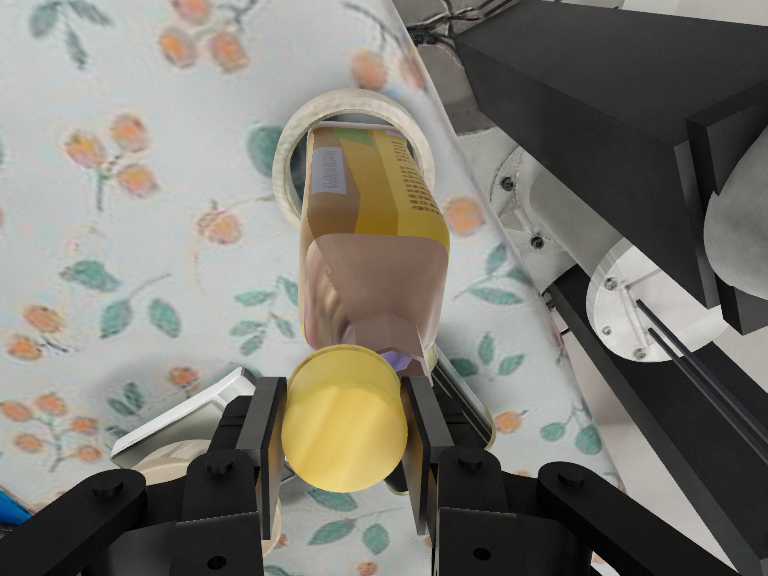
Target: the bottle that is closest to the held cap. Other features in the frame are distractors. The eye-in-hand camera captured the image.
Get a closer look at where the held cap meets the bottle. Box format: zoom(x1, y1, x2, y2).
zoom(180, 180, 530, 530)
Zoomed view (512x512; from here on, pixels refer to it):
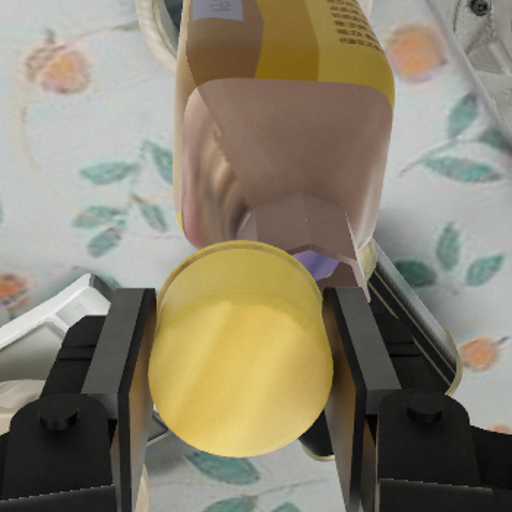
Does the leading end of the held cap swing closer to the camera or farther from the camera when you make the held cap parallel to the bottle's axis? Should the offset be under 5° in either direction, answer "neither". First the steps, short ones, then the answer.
If it were straight, the held cap would be seen about 41° from end-on
It's seen about 25° from end-on
Its tail end leans 41 - 25 = 16° closer to the camera, so its leading end points farther from the camera
Answer: closer
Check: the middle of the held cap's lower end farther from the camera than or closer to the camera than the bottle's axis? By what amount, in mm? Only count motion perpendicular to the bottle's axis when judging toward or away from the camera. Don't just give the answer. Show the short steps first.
Leading end at [239, 320], bottle at [304, 299]
Gap along the axis ≈ 5.6 mm
Pushed straight on, it lands at [238, 301]
Its miss has a component of 5.0 px closer to the camera
Scale that way ≈ 3.97 px/mm
Offset = 5.0 / 3.97 = 1.3 mm
Answer: closer, 1.3 mm
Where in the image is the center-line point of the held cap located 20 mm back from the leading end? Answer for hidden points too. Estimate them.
[241, 373]
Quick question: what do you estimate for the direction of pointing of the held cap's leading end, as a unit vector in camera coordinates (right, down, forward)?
[-0.08, -0.24, 0.97]
